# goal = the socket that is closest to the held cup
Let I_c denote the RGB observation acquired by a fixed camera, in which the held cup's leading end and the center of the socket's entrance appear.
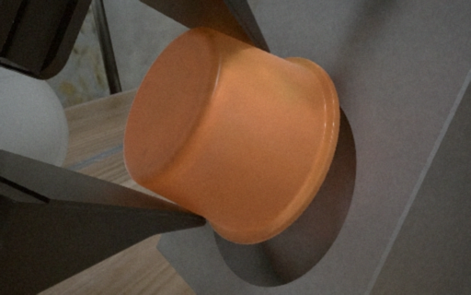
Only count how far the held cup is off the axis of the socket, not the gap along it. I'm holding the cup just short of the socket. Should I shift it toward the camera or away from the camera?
I should shift it toward the camera.
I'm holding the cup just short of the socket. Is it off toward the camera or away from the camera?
It's off away from the camera.
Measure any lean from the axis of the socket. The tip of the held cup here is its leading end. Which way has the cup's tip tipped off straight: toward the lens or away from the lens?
Toward the lens, by 3.0°.
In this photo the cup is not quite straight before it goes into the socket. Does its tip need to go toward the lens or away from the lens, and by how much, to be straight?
Away from the lens, 3.0°
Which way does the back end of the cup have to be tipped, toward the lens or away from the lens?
Toward the lens
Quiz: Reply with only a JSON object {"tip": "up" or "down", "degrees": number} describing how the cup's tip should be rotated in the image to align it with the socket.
{"tip": "up", "degrees": 4.7}
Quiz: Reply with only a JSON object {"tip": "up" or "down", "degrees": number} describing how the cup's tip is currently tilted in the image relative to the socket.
{"tip": "down", "degrees": 4.7}
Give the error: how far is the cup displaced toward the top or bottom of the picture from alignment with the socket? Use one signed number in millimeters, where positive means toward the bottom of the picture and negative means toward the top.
-9.2 mm
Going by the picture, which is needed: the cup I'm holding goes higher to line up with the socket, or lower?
lower
